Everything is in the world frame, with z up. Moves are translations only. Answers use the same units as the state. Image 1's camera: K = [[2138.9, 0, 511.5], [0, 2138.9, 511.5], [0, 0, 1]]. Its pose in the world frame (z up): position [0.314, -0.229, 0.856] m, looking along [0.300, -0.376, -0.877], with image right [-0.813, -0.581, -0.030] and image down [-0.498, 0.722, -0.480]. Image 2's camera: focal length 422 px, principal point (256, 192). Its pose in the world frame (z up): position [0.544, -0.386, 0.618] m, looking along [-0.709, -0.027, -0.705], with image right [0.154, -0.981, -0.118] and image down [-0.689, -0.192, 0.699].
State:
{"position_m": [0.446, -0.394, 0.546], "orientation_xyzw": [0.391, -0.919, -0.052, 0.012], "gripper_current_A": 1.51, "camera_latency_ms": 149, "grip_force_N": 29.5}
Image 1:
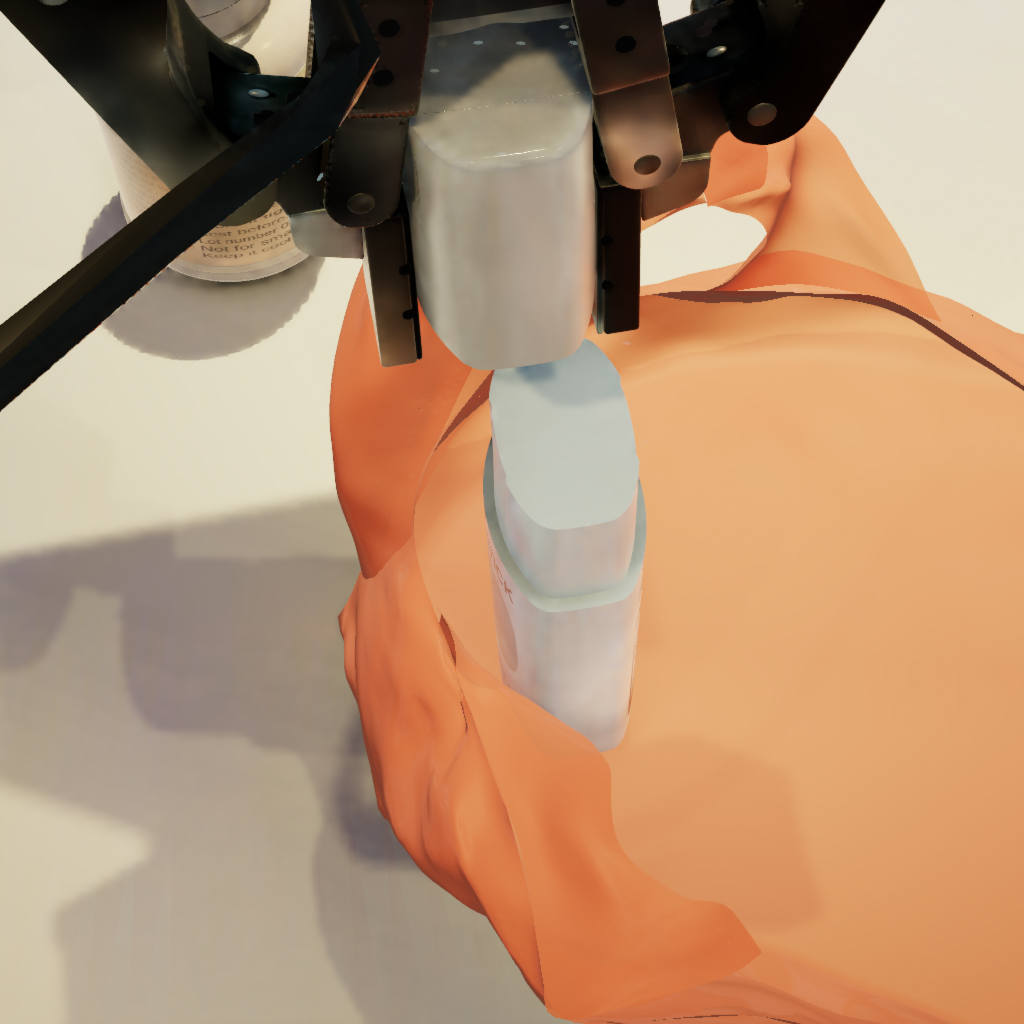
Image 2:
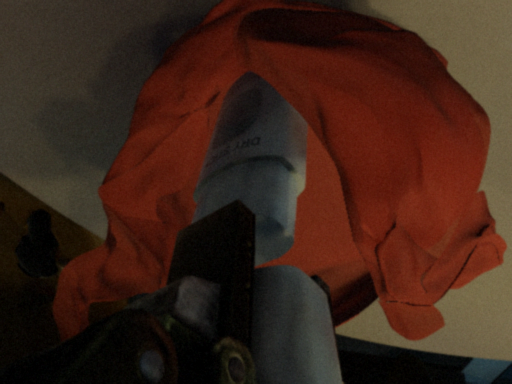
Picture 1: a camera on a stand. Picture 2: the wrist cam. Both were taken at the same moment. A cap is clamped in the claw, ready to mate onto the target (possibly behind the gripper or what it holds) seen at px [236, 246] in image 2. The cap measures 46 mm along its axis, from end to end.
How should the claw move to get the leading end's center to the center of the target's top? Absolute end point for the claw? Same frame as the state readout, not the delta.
[0.431, -0.390, 0.514]

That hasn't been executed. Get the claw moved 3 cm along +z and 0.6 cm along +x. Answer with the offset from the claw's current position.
[0.006, 0.000, 0.030]
